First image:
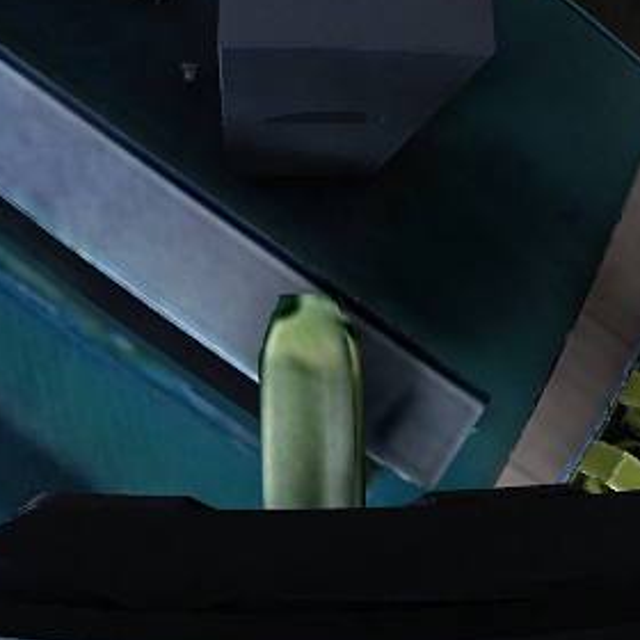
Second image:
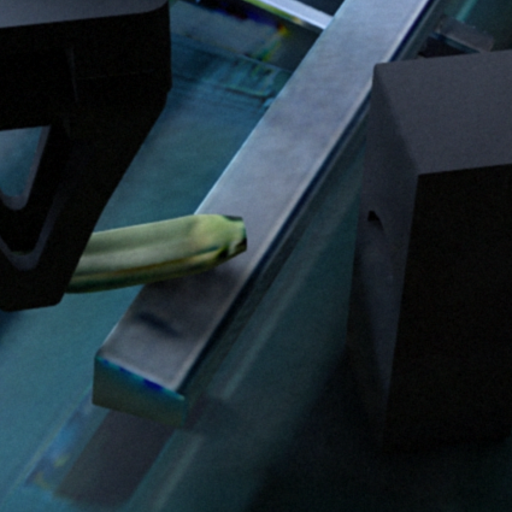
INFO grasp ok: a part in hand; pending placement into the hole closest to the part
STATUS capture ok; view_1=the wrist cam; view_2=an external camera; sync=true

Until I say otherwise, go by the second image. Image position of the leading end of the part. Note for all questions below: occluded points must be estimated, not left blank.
[245, 230]
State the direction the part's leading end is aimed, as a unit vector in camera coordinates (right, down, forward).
[0.97, -0.20, 0.12]
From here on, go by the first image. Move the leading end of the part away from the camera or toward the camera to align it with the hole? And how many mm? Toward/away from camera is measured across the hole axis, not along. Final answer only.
Away, 5.2 mm
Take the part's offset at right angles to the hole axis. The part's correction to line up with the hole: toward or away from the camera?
Away
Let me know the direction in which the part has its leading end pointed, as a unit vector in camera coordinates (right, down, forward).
[0.00, -1.00, -0.08]
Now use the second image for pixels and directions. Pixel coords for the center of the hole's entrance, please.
[380, 239]
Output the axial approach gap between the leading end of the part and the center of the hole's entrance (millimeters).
34.3 mm
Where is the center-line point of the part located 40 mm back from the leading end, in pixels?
[86, 260]
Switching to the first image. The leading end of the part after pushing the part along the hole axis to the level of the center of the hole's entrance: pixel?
[307, 111]
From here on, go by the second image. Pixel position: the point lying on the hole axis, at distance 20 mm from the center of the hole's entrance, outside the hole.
[304, 248]
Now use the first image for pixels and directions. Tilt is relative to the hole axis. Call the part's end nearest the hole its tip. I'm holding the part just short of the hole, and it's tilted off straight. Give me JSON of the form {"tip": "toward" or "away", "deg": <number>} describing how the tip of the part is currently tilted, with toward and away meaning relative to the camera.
{"tip": "toward", "deg": 6}
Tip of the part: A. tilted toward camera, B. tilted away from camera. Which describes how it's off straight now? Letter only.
A
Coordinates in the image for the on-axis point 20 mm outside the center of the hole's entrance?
[328, 218]
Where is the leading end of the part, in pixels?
[310, 293]
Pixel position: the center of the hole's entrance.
[326, 117]
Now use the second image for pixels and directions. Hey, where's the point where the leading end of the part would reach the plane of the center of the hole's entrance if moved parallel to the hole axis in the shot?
[378, 213]
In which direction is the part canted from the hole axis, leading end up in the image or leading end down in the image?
Up
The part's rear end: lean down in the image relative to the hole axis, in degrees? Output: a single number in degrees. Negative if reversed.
4
